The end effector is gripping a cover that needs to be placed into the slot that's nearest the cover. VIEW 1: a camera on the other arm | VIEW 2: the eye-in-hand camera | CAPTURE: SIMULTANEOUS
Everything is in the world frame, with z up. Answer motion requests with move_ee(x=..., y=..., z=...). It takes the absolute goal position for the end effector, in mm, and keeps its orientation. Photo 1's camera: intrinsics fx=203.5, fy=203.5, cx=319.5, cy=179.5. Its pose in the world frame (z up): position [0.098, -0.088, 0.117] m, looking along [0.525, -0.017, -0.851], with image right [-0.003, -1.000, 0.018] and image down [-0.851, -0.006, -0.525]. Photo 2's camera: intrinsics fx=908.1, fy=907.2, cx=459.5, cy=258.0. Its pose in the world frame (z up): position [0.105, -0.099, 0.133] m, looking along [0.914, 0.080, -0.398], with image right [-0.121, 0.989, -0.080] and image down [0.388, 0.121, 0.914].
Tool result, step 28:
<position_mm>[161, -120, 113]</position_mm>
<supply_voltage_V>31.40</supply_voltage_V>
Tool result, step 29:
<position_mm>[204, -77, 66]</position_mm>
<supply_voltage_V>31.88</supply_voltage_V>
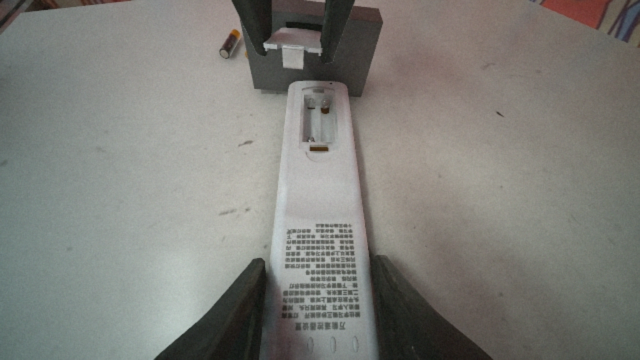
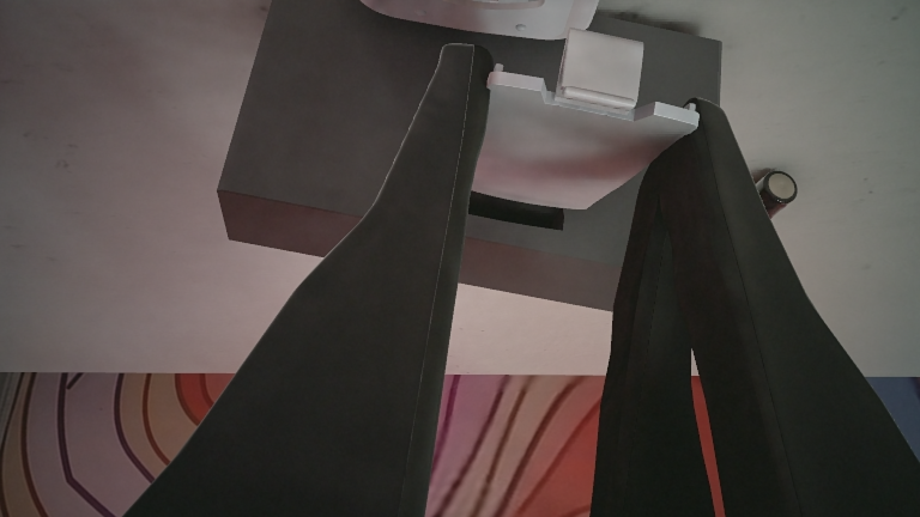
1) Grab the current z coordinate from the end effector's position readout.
66
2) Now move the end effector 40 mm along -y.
move_ee(x=204, y=-117, z=66)
